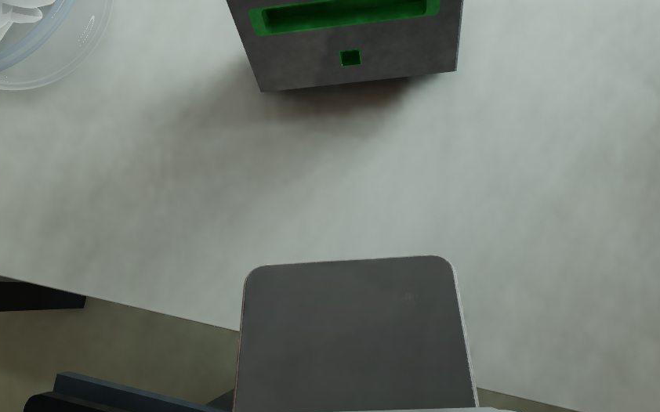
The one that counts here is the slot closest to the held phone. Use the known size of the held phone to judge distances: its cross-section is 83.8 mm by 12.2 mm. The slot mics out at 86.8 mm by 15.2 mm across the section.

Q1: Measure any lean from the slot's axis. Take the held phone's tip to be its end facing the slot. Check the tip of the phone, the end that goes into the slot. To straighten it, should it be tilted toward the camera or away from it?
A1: Toward the camera

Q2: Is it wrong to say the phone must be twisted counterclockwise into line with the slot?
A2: No

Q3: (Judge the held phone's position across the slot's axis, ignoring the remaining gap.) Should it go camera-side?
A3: Yes.
